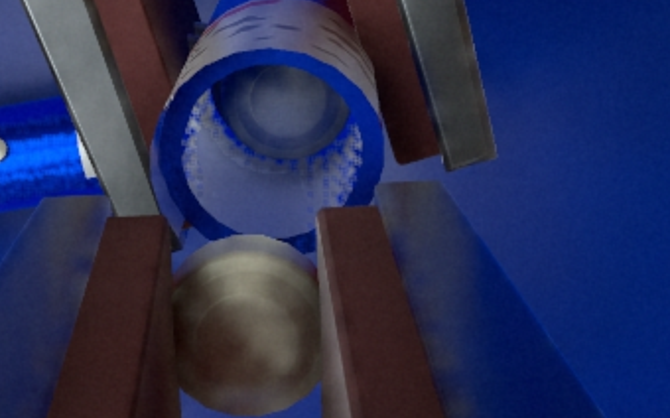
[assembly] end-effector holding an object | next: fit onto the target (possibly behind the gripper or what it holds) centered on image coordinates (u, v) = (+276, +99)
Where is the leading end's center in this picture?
(247,314)
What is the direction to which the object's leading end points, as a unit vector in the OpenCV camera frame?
[0.01, -0.31, 0.95]
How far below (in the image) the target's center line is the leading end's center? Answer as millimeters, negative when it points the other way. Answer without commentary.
6
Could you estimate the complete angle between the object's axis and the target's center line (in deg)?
4
